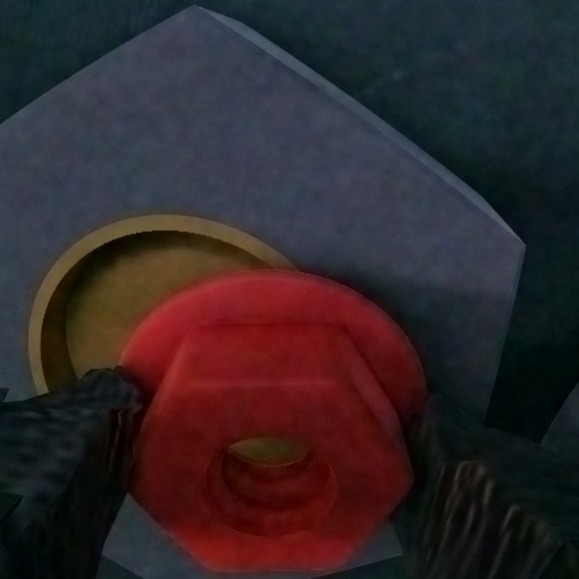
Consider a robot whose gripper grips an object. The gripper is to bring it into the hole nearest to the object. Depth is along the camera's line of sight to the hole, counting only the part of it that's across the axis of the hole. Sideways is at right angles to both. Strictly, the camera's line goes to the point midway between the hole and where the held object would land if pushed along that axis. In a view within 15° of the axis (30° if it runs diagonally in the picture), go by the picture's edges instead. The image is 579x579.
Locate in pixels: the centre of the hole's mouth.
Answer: (180, 383)
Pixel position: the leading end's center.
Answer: (269, 412)
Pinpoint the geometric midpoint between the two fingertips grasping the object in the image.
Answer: (273, 411)
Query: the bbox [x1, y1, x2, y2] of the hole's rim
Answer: [40, 230, 337, 501]
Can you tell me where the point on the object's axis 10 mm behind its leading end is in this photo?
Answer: (269, 472)
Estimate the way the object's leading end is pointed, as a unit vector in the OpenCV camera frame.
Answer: [-0.05, -0.42, 0.91]
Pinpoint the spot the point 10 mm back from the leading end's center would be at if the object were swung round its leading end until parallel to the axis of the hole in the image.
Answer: (256, 468)
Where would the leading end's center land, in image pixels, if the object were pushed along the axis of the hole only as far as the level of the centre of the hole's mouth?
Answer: (276, 387)
